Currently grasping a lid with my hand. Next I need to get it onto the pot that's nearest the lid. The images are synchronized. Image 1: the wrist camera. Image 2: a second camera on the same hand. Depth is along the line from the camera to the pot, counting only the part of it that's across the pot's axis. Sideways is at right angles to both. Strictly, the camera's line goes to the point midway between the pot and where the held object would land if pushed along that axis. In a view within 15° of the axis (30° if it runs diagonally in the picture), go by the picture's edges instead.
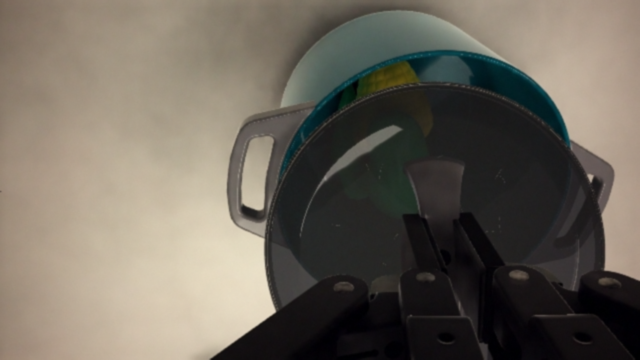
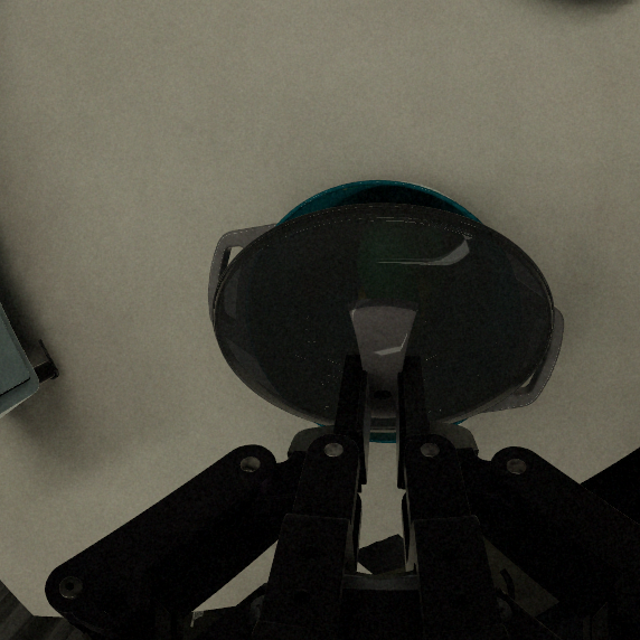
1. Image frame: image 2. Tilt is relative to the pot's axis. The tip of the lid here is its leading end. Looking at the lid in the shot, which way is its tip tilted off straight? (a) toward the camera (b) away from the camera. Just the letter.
a

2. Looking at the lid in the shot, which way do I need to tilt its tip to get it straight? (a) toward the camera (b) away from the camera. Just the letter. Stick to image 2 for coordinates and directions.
b

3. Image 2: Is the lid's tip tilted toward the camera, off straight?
Yes.

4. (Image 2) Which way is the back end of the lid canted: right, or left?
It's canted right.

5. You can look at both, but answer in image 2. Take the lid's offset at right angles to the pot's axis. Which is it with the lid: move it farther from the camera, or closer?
Move it farther from the camera, 4.7 mm.

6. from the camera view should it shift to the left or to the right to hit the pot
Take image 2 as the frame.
to the left
